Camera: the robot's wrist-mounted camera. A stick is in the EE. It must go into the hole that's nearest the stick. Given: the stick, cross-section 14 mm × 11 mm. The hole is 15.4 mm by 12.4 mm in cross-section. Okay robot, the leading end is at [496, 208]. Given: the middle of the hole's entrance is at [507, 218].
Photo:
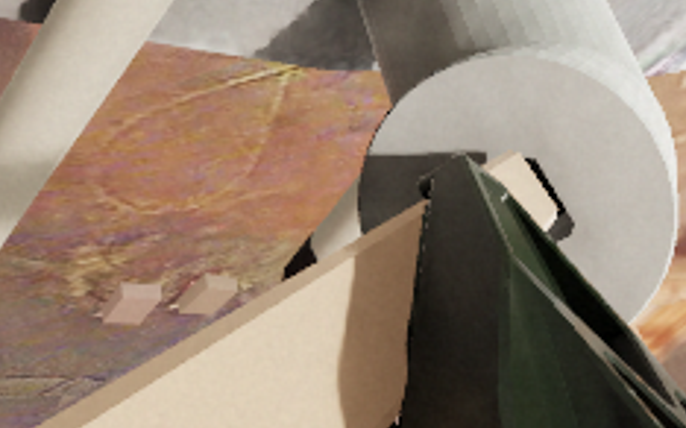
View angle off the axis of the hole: 18.6 degrees
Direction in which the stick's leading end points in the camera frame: [0.34, -0.26, 0.90]
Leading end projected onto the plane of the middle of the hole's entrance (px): [499, 204]
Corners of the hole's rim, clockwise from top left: [438, 207], [531, 152], [578, 230], [484, 280]
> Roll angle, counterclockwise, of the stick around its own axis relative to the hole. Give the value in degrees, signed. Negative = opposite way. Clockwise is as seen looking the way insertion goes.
4.0
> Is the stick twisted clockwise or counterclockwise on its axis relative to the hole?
Counterclockwise
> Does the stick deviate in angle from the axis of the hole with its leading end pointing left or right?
Right
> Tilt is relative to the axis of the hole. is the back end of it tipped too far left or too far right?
left
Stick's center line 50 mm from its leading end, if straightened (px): [362, 370]
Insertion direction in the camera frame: [0.30, -0.30, 0.90]
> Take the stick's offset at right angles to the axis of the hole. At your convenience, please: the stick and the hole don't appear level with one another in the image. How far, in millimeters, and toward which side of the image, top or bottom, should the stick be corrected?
Toward the bottom, 2 mm
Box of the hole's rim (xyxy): [438, 152, 578, 280]
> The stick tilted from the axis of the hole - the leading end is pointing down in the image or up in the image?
Down
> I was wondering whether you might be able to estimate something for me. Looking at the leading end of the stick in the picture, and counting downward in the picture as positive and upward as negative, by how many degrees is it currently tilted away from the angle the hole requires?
+2.3°
